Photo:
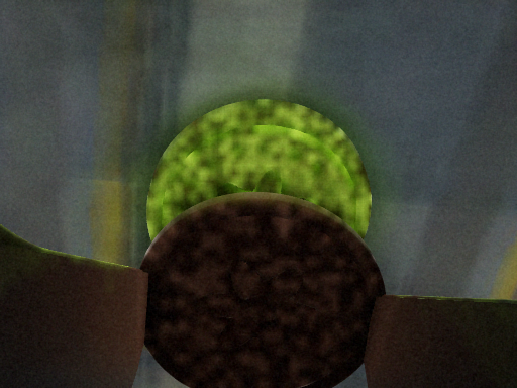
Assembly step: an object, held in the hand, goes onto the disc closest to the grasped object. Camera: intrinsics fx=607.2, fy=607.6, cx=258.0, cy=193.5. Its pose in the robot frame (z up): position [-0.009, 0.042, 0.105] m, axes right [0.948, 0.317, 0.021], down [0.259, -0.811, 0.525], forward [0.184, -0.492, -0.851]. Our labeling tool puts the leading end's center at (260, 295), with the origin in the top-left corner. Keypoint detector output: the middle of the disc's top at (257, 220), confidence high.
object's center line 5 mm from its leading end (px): (260, 308)
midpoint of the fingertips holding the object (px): (253, 303)
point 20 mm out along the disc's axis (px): (259, 287)
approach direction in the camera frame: [-0.02, -0.52, 0.85]
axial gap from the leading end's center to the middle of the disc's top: 0.008 m
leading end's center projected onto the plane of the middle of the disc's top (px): (259, 270)

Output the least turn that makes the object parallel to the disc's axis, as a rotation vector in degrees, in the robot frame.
[11, 4, 0]

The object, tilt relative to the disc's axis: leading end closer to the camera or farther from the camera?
farther

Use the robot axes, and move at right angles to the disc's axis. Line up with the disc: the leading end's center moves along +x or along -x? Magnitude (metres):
-x, 0.004 m

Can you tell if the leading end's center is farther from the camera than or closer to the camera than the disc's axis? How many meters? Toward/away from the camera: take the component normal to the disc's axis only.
farther, 0.012 m

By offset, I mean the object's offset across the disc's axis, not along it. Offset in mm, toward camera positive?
-12 mm

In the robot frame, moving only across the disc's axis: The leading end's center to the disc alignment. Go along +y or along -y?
+y
